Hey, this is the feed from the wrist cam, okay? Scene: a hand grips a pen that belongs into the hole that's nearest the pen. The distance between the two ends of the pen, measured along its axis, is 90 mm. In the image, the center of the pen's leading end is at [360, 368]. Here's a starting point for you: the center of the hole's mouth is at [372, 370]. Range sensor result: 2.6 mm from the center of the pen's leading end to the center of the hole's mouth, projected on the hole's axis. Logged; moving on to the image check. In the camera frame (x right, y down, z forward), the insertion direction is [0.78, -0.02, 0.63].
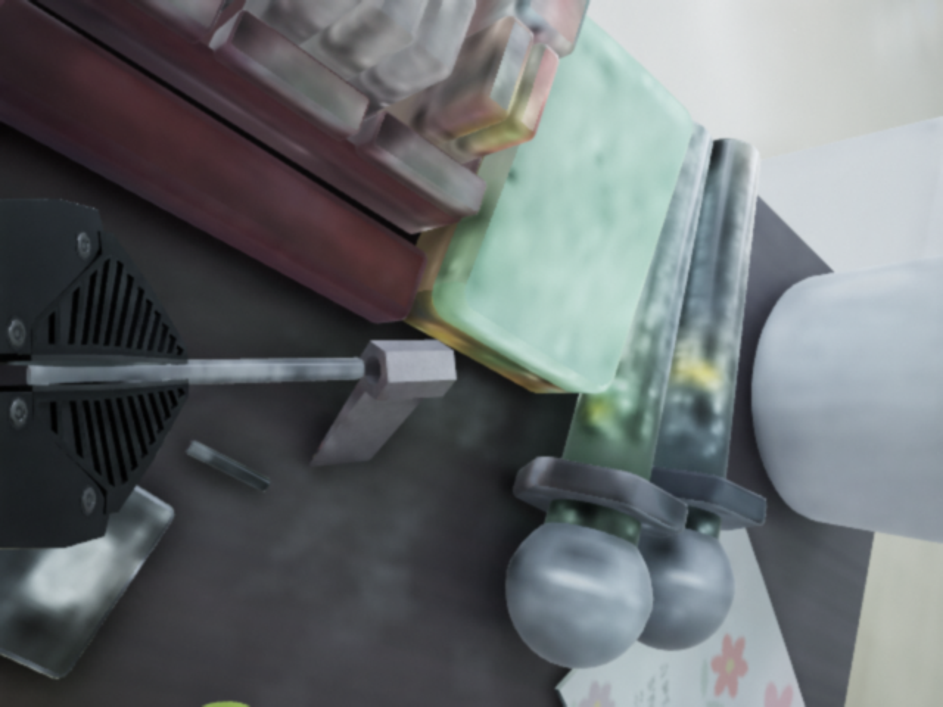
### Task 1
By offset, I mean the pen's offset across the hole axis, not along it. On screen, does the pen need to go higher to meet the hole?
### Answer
No
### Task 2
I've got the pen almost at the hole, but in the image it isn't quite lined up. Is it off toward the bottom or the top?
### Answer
top
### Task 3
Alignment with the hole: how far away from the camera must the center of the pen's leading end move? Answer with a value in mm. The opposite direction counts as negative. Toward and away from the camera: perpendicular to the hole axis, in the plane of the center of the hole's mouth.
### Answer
-3
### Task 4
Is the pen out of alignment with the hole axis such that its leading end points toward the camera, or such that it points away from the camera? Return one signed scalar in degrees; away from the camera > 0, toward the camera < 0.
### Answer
0
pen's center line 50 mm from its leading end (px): [197, 372]
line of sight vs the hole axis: 58°
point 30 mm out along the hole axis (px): [281, 373]
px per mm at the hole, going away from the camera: 1.8
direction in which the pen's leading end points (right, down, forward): [0.77, -0.01, 0.64]
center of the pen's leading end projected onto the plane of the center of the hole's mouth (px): [367, 368]
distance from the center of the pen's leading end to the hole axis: 3 mm
